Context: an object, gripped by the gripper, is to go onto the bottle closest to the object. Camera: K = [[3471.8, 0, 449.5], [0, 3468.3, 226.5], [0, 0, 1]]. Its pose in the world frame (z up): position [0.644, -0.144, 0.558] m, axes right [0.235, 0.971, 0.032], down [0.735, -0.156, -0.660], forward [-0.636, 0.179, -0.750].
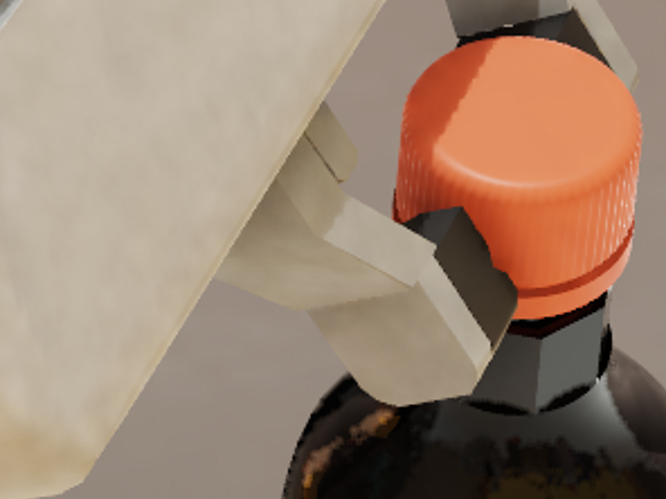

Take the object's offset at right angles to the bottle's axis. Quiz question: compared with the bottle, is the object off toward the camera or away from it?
Away from it
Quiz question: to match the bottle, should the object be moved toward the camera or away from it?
Toward it
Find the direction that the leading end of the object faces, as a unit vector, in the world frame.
[0.04, -0.04, -1.00]
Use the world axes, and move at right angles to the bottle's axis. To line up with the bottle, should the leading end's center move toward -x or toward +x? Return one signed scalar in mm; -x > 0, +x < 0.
-3.3
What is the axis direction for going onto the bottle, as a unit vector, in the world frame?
[0.00, 0.00, -1.00]
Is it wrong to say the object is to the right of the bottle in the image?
Yes
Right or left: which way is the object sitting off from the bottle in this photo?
left
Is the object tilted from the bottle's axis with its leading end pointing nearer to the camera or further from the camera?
nearer
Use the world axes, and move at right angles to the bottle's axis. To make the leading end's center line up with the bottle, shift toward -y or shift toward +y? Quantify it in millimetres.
+y, 0.3 mm
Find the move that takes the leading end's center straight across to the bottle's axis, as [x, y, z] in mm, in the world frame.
[3.3, 0.3, 0.0]
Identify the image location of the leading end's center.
(511, 233)
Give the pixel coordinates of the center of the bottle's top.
(519, 263)
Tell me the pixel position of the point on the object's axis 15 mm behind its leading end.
(519, 148)
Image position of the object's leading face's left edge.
(391, 222)
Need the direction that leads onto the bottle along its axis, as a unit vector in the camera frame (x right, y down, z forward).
[-0.03, 0.66, 0.75]
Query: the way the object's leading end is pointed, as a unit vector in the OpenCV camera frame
[-0.06, 0.69, 0.72]
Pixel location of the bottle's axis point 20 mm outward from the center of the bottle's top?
(526, 156)
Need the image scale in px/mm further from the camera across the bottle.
6.0
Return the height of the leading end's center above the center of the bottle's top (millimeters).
2.2 mm
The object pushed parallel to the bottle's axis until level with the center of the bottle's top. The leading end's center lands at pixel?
(510, 244)
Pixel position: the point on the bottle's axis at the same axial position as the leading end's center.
(519, 251)
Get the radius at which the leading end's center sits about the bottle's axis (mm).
3.3 mm
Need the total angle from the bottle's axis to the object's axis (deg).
3 degrees
